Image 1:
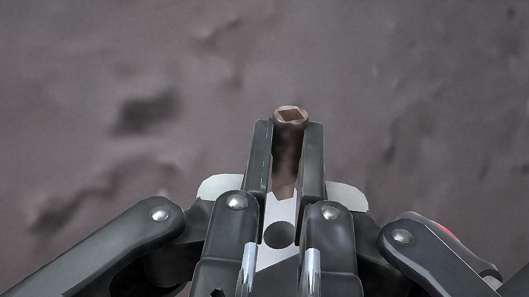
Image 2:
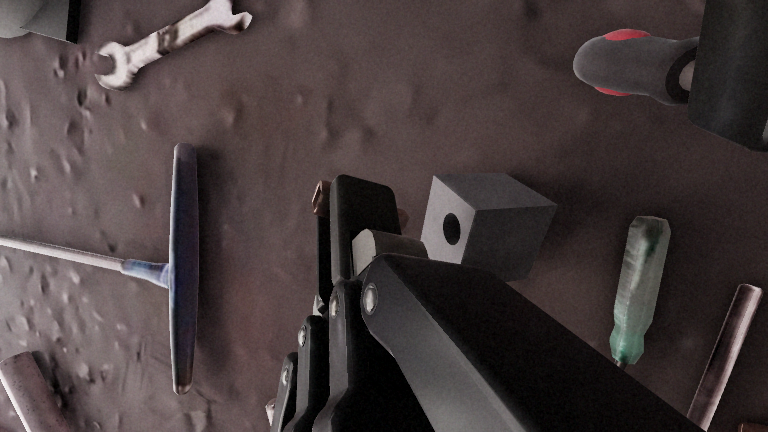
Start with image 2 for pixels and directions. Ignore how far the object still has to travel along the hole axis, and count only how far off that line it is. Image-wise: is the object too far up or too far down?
Too far up
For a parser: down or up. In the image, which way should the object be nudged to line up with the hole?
down
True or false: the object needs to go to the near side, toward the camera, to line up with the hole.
False
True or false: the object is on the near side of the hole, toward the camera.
True
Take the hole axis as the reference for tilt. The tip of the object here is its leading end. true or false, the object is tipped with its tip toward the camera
false
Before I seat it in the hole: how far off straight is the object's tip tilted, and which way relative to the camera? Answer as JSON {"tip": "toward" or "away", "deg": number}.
{"tip": "away", "deg": 6}
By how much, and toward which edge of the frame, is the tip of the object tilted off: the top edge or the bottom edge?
17° toward the bottom edge
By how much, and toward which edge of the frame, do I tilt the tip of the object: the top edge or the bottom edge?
17° toward the top edge
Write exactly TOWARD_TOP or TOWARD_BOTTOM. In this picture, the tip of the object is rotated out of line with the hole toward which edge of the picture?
TOWARD_BOTTOM
